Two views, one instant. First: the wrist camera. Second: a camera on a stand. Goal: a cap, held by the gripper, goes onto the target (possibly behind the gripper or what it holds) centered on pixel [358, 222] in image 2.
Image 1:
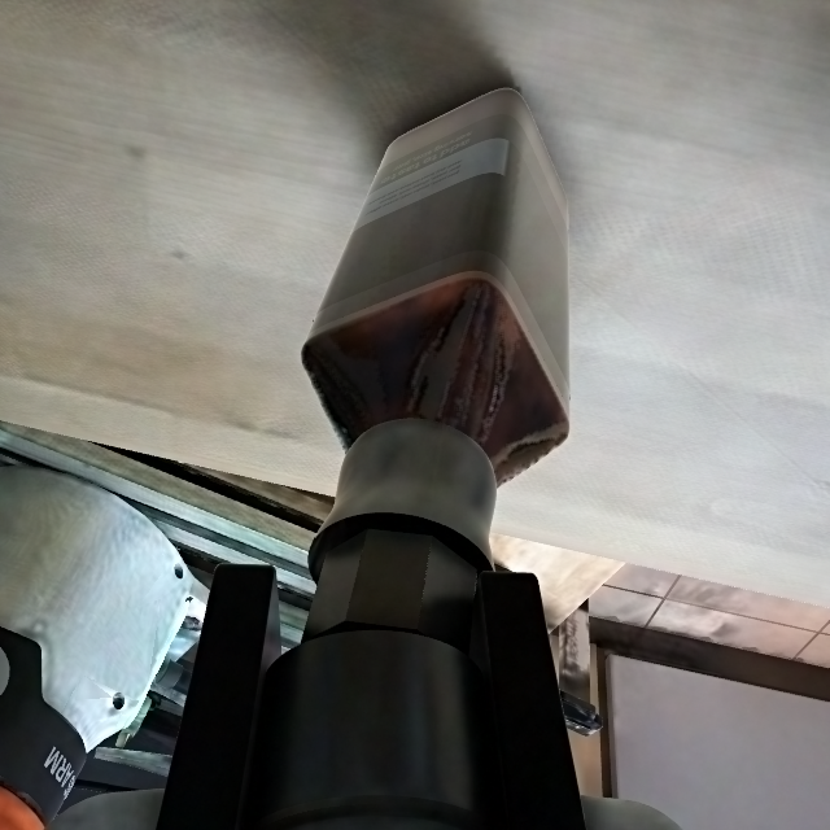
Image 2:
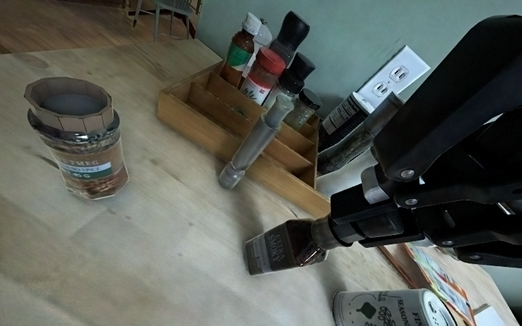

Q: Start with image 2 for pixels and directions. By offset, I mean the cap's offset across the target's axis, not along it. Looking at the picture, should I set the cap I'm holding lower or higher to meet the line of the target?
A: lower
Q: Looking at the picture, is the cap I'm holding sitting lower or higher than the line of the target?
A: higher
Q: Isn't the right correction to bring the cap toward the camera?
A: Yes
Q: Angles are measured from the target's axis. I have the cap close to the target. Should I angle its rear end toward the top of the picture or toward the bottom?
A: Top
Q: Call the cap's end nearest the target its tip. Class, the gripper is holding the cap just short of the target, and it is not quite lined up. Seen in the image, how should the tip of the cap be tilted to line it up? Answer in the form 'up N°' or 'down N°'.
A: down 5.5°
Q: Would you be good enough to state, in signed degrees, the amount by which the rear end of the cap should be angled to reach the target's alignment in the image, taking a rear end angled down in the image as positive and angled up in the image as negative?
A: -5.5°
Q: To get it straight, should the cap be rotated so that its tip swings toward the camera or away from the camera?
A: Away from the camera
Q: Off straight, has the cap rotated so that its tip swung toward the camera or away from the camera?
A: Toward the camera
